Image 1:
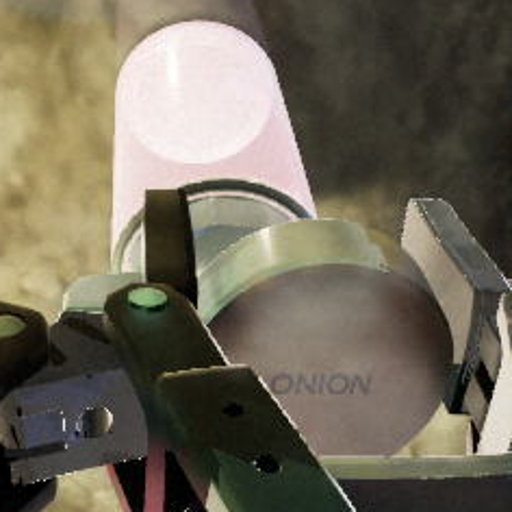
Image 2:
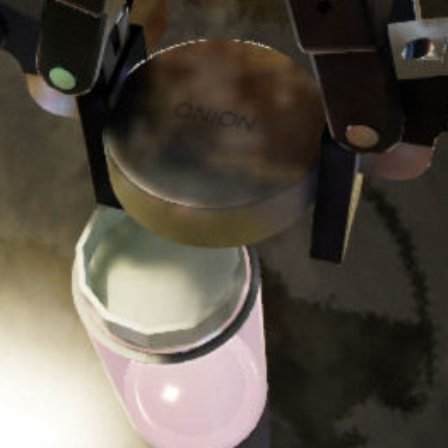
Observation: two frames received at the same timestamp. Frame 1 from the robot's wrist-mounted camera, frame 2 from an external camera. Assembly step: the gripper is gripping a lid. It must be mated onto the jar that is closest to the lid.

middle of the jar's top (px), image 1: (224, 305)
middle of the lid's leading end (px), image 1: (306, 335)
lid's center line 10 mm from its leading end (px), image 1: (317, 372)
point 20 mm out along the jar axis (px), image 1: (233, 378)
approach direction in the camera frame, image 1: [-0.02, -0.62, 0.78]
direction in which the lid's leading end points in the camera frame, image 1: [-0.03, -0.53, 0.85]
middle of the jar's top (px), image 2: (159, 253)
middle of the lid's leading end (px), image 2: (215, 158)
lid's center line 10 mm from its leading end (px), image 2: (214, 126)
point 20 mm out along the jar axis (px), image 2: (147, 209)
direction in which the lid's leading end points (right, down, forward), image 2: [0.14, 0.60, 0.78]
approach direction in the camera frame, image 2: [0.19, 0.51, 0.84]
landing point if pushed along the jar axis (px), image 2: (222, 214)
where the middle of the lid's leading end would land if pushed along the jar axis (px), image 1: (288, 251)

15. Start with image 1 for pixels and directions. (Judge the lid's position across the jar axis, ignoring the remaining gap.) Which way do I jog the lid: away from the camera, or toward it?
away

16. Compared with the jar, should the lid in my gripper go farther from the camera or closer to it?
It should go farther from the camera.

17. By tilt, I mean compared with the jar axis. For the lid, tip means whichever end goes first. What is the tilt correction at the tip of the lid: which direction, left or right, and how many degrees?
Right, 2°

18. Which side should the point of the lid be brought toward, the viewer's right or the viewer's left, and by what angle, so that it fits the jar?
The viewer's right, 2°

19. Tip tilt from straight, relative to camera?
6° away from the camera.

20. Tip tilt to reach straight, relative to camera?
6° toward the camera.

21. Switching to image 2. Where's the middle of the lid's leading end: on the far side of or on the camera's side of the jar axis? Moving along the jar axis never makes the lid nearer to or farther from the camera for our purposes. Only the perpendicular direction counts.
far side

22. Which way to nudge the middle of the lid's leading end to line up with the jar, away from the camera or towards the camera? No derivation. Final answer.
towards
